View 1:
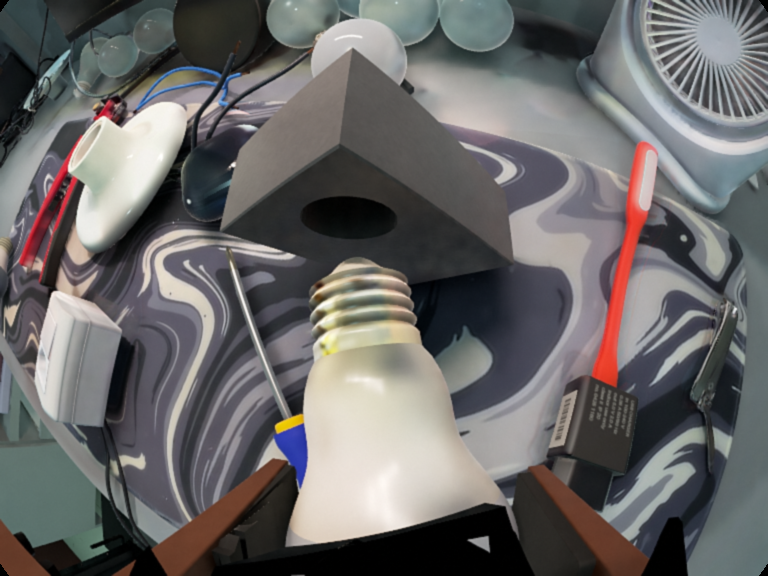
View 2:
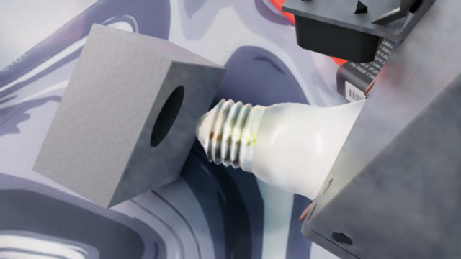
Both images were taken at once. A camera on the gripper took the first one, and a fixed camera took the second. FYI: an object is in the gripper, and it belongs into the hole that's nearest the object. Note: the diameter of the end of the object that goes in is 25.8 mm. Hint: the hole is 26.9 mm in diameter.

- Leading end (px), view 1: (354, 263)
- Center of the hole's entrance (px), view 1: (348, 220)
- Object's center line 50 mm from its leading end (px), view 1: (386, 462)
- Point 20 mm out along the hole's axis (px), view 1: (344, 291)
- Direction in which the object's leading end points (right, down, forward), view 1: [-0.16, -0.91, 0.37]
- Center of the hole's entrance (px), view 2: (167, 116)
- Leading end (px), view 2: (198, 126)
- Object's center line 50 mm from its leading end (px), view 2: (324, 154)
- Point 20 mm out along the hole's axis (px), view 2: (212, 138)
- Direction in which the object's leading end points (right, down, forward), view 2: [-0.96, -0.21, 0.18]
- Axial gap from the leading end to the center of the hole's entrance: 12.4 mm
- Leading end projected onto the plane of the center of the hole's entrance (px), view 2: (170, 112)
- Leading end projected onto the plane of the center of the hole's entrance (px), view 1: (357, 220)

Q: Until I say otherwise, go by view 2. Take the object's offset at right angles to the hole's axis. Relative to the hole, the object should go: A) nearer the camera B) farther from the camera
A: A

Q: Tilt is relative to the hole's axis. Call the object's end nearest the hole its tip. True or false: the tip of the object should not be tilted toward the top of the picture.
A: False

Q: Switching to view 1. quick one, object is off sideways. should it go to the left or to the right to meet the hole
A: to the left
